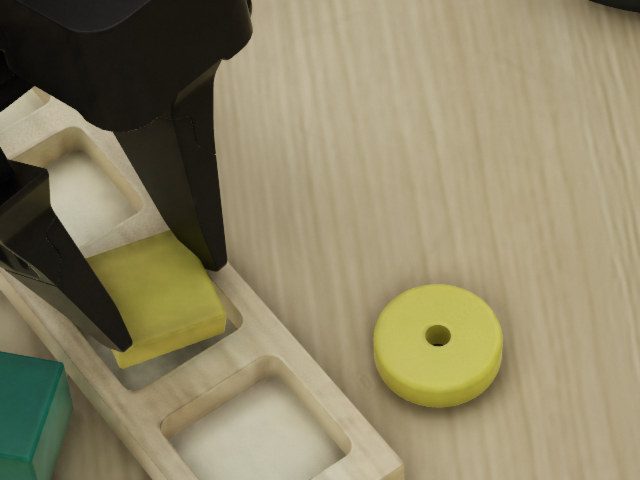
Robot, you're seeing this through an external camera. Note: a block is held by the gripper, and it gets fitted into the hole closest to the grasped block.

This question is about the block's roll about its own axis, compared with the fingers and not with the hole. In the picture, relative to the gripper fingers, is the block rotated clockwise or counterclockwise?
It's rotated clockwise.

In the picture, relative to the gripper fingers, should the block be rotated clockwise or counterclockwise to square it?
It should be rotated counterclockwise.

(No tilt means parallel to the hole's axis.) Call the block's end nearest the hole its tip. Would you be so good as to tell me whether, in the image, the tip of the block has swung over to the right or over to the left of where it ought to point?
It has swung 6° over to the left.

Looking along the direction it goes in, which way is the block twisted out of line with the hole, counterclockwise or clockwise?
It's twisted 12° clockwise out of line.

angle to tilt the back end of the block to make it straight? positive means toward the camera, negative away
-6°
